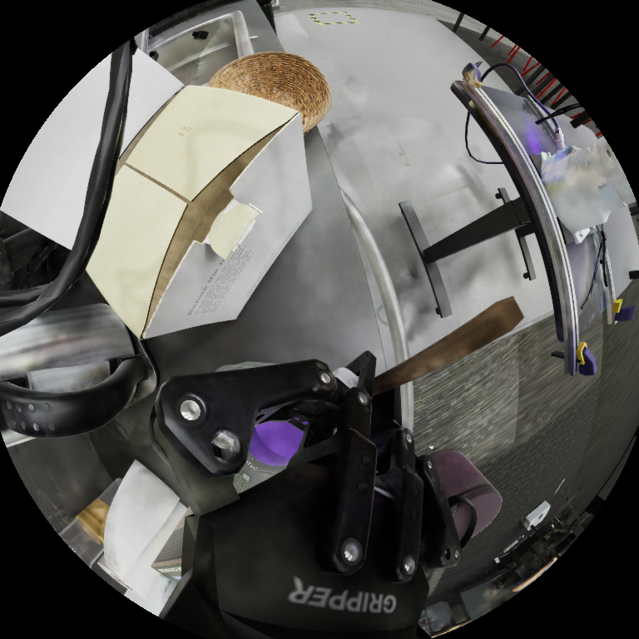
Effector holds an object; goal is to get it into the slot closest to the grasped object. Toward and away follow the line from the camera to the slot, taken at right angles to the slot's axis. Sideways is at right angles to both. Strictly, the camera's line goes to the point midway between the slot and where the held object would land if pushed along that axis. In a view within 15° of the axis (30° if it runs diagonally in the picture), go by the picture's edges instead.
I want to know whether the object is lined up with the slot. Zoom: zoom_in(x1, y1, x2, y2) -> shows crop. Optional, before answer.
zoom_in(230, 380, 330, 480)
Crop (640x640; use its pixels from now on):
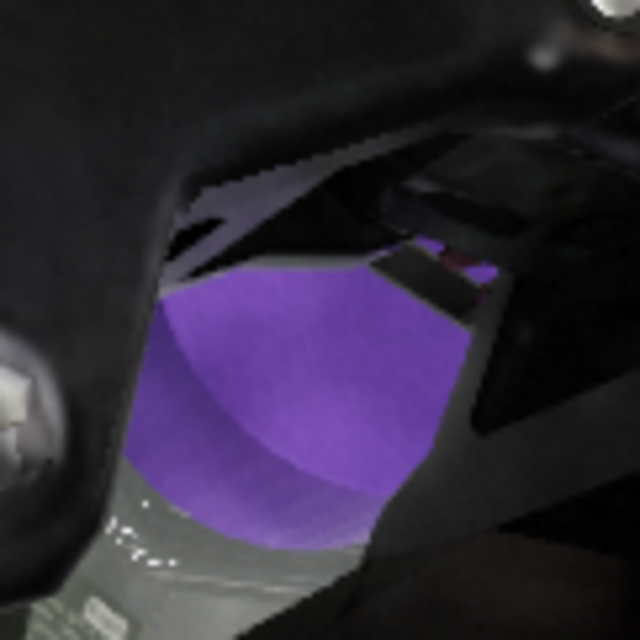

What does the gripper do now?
Swing the object's rear end 11 degrees up in the image, pivoting on its leading end. Twist it 10 degrees counterclockwise, as seen from its rear end. Shift the object 1 mm up in the image and 5 mm away from the camera. Then push it straight in.
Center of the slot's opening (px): [394, 256]
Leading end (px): [429, 238]
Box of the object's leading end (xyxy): [357, 161, 499, 313]
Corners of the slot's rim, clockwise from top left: [317, 181], [489, 293], [472, 329], [296, 216]
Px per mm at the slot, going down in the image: 7.3
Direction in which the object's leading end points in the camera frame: [-0.59, 0.50, 0.64]
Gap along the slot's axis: 17 mm
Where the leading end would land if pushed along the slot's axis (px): [377, 281]
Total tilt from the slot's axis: 11 degrees
